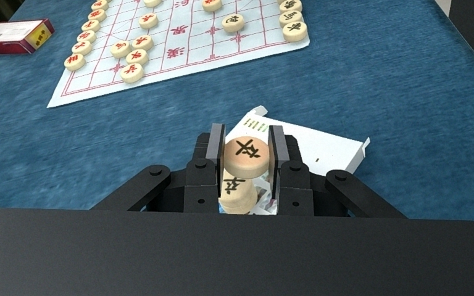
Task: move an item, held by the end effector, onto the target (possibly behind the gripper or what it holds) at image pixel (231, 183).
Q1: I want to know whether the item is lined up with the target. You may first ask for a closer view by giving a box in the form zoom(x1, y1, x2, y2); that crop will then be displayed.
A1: zoom(160, 70, 330, 240)
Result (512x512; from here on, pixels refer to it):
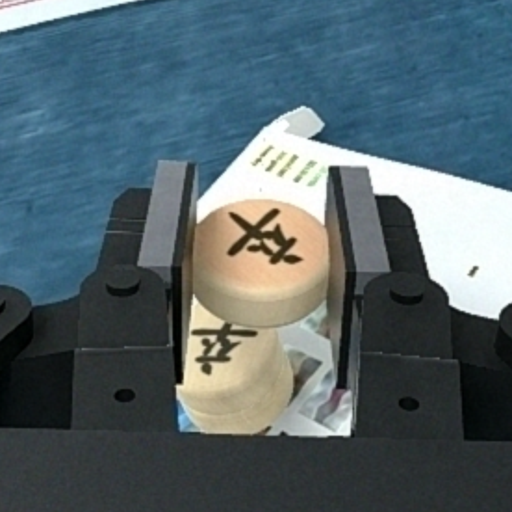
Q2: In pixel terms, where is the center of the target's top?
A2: [216, 341]
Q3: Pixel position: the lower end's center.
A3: [259, 281]
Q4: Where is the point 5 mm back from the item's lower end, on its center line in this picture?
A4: [260, 261]
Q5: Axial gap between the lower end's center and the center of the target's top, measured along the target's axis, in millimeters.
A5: 31.8 mm
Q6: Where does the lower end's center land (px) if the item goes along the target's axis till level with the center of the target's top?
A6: [296, 379]
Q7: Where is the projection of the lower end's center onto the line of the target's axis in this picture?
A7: [173, 244]
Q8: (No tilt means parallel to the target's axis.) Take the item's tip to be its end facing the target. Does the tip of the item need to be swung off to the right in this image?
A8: Yes.
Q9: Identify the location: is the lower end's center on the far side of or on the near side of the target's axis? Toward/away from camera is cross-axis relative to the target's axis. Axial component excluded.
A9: Near side
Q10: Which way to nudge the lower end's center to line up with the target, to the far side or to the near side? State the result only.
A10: Far side
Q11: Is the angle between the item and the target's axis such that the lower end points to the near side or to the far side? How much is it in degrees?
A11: 2 degrees to the near side
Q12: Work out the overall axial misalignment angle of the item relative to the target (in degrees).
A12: 17
